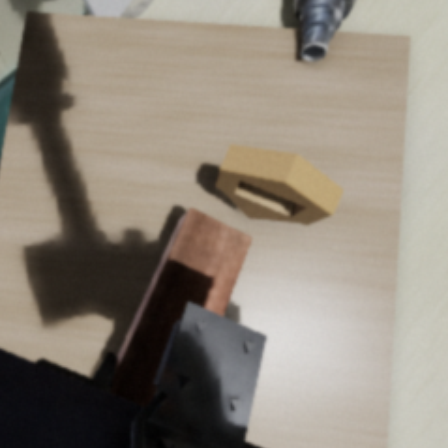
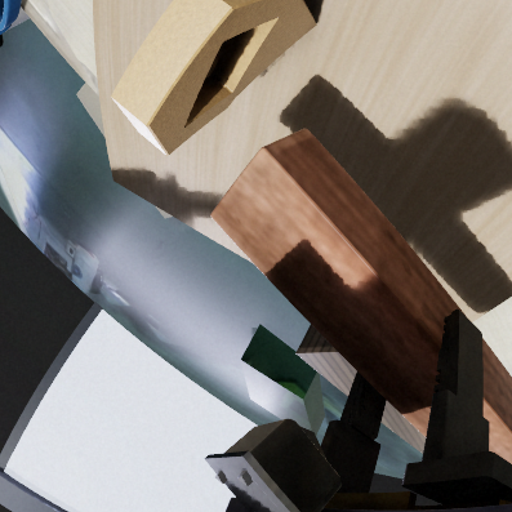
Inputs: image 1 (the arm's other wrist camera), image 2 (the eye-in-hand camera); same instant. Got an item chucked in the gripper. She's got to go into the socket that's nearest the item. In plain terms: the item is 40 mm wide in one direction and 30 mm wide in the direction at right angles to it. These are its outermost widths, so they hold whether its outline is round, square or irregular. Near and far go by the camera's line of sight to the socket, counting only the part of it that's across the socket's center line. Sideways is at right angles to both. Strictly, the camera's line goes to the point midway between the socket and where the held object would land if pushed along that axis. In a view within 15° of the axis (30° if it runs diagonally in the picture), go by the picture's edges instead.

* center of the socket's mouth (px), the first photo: [267, 199]
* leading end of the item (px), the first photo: [214, 227]
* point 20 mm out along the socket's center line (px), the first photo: [254, 229]
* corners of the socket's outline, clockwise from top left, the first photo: [240, 180], [307, 207], [290, 216], [234, 193]
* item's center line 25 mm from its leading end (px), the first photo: [198, 265]
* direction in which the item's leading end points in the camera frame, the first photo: [0.40, -0.89, 0.24]
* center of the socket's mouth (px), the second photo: [228, 71]
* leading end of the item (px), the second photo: [256, 170]
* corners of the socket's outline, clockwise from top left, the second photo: [223, 41], [279, 16], [232, 92], [183, 128]
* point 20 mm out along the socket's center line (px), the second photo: [271, 106]
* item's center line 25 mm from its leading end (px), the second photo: [300, 218]
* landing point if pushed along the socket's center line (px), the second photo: [197, 121]
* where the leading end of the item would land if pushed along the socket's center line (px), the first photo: [233, 182]

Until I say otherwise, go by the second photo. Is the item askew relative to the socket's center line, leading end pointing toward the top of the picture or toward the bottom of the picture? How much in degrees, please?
7 degrees up

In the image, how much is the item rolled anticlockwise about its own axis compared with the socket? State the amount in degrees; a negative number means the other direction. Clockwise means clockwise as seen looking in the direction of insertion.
-12

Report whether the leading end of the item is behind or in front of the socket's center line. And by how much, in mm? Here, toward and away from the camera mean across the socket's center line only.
12.3 mm behind

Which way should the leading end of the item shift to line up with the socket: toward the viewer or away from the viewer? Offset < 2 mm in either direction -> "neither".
toward

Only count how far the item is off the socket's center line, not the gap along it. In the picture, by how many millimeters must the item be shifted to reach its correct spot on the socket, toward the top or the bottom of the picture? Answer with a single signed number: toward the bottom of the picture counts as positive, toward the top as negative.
-20.8 mm

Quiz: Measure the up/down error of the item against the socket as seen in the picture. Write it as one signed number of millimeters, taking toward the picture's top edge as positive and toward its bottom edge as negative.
-20.8 mm

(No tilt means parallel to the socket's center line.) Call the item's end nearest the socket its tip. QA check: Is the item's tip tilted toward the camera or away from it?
The tip is tilted 8° away from the camera.

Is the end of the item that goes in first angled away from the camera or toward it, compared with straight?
away
